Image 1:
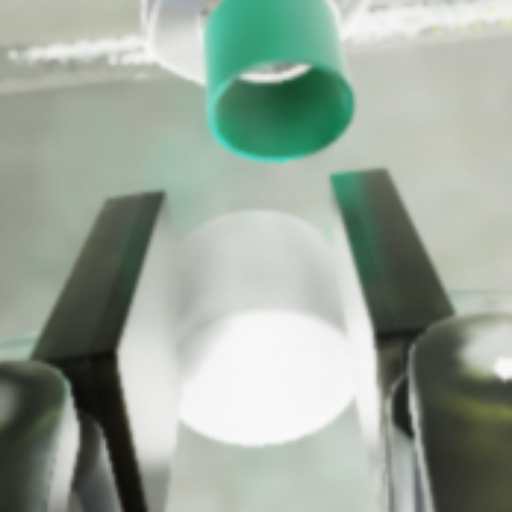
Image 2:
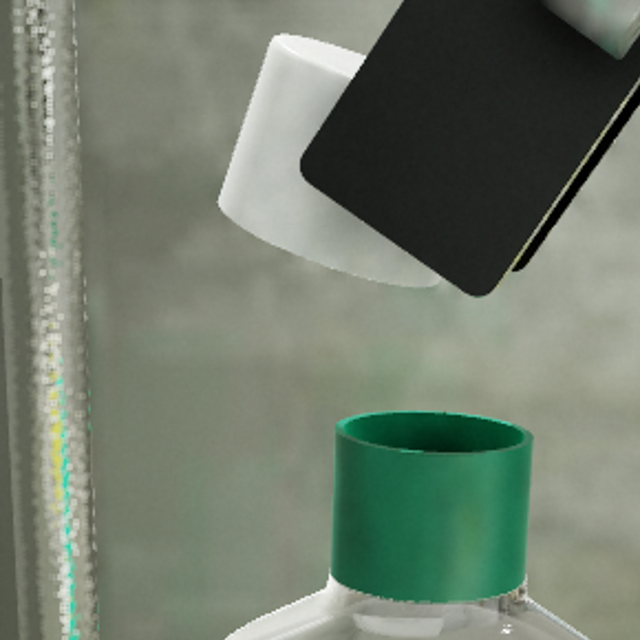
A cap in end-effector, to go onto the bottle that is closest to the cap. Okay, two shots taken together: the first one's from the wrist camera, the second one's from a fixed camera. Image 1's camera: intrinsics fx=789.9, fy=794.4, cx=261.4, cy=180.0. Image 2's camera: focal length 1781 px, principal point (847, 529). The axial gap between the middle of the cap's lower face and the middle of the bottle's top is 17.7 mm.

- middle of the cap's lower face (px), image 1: (252, 279)
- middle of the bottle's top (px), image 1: (281, 113)
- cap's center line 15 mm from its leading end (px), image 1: (262, 363)
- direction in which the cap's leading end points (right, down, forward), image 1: [-0.09, -0.56, 0.82]
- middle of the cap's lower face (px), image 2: (331, 242)
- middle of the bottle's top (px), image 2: (435, 431)
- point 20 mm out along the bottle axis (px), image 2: (443, 238)
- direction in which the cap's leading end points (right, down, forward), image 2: [-0.39, 0.89, 0.25]
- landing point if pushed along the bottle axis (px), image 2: (326, 408)
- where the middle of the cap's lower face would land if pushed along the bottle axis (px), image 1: (242, 177)
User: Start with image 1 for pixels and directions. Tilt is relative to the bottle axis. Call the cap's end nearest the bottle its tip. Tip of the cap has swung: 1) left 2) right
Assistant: 1
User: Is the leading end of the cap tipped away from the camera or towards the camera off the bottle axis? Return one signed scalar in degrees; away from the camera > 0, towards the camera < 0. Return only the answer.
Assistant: 17
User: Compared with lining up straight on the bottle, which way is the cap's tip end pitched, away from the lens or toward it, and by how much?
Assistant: Away from the lens, 17°
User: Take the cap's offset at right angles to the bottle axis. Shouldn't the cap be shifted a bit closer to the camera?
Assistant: Yes
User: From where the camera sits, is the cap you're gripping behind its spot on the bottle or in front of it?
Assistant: Behind
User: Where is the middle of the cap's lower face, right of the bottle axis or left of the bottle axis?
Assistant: left
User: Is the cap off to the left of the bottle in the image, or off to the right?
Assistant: It's off to the left.
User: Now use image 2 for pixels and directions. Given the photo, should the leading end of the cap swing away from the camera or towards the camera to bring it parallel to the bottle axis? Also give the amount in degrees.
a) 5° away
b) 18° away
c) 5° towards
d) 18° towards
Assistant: c
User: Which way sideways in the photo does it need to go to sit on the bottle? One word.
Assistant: right
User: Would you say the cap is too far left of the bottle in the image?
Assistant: Yes
